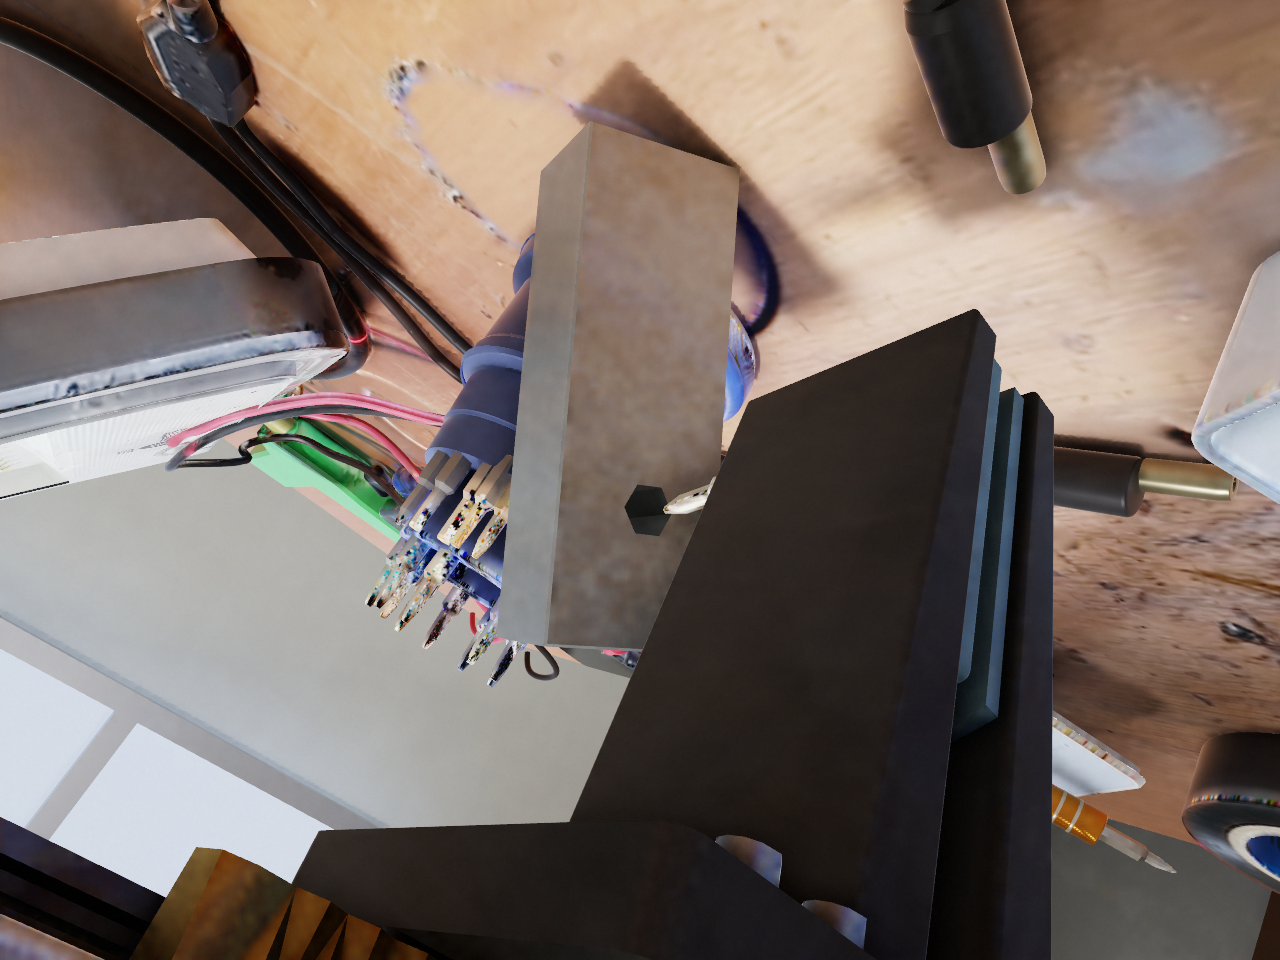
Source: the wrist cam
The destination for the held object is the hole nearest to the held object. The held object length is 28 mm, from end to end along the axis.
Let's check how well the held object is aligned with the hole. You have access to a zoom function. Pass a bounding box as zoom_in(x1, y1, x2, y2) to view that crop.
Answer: zoom_in(610, 450, 730, 570)
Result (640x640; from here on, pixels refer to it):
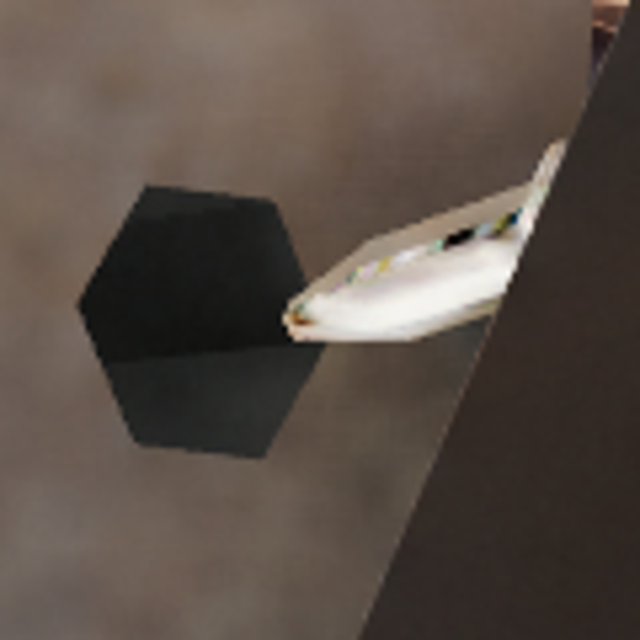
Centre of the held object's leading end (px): (293, 323)
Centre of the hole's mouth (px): (204, 322)
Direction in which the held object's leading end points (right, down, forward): [-0.69, 0.28, 0.66]
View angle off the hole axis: 28°
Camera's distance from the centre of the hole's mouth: 13.4 cm
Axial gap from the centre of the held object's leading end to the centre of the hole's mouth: 3.0 mm
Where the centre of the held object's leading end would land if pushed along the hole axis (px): (239, 329)
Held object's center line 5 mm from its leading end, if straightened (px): (389, 312)
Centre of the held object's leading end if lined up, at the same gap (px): (258, 316)
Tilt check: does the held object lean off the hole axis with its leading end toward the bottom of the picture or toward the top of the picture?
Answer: Down
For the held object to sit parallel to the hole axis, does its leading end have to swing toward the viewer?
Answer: No
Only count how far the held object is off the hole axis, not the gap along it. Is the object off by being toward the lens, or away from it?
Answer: Away from the lens, 1.0 mm.
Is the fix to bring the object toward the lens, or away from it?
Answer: Toward the lens, 1.0 mm.
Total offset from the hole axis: 1.1 mm
